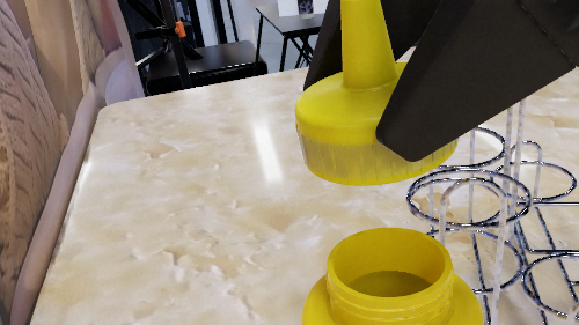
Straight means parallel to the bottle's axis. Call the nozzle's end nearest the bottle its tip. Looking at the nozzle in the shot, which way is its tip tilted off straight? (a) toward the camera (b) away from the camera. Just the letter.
b
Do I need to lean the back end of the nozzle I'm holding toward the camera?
No.
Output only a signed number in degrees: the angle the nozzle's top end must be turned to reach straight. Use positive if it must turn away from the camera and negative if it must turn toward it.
3
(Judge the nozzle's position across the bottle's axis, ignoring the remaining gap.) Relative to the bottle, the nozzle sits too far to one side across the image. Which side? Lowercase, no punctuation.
left
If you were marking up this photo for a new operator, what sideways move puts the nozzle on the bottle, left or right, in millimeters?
Right, 1.1 mm
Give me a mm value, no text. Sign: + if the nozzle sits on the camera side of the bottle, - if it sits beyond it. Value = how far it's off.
-17.9
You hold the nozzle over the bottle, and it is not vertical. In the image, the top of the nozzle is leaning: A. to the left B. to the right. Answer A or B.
A
